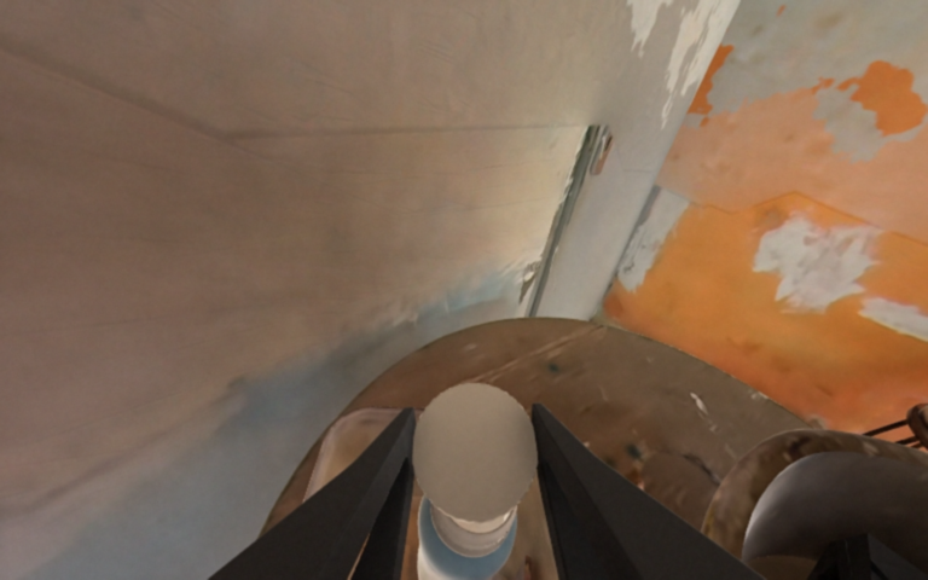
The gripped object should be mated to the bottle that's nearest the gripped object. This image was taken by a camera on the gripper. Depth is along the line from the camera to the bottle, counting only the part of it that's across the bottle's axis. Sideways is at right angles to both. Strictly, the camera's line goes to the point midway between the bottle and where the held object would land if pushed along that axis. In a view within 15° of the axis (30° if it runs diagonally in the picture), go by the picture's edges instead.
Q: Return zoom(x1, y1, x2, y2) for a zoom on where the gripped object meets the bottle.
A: zoom(330, 310, 600, 580)
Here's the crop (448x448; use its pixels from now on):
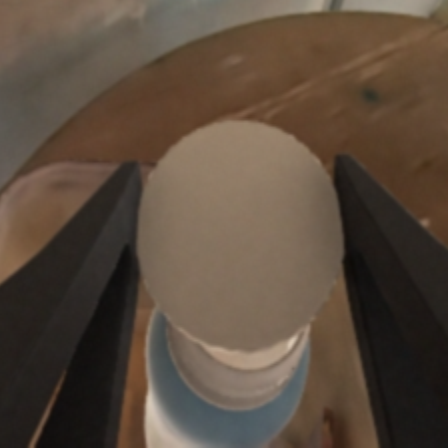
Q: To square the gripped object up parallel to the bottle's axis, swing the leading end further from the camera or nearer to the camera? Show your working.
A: Leading end at (240, 235)
10 mm back along its center line: (239, 224)
If it were straight, that would be at (246, 212)
The difference has a component of 13.1 px nearer to the camera
At about 4.84 px/mm, that's 13.1 / 4.84 = 2.7 mm
Its top leans asin(2.7 / 10) = 16° that way, so its leading end points further from the camera
Final answer: nearer
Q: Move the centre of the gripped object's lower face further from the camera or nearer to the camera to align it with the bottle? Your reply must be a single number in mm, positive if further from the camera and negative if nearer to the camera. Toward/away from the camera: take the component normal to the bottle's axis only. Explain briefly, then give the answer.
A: Leading end at (240, 235), bottle at (245, 292)
Gap along the axis ≈ 33.3 mm
Pushed straight on, it lands at (223, 296)
Its miss has a component of 12.1 px nearer to the camera
Scale that way ≈ 4.25 px/mm
Offset = 12.1 / 4.25 = 2.8 mm
Final answer: 2.8
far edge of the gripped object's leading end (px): (268, 145)
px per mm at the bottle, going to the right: 4.0
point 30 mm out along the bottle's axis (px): (263, 239)
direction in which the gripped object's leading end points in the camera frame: [0.05, 0.62, 0.78]
